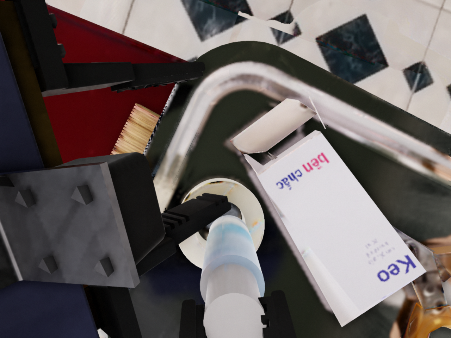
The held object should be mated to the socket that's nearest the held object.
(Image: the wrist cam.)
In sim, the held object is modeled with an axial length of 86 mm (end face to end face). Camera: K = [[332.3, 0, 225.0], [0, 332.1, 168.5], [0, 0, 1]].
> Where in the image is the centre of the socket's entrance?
[220, 226]

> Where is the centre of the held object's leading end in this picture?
[228, 235]

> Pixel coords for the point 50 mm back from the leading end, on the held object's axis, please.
[231, 271]

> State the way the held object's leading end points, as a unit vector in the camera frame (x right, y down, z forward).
[-0.01, -0.07, 1.00]

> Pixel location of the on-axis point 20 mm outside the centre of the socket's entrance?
[222, 236]

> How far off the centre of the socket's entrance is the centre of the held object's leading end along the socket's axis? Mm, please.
Hard to tell when looking along the axis: about 0 to 9 mm. A look from the side would settle it.

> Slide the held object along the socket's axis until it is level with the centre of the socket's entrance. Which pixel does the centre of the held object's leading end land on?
[228, 233]

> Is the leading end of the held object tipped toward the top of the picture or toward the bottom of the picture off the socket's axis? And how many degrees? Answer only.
up, 1°

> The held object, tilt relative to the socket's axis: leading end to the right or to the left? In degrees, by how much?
right, 4°

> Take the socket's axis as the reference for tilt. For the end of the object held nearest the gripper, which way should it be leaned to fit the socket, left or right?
right

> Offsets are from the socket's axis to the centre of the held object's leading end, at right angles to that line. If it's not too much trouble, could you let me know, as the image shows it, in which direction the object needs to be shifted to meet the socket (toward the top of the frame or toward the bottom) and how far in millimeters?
Toward the top of the frame, 4.0 mm
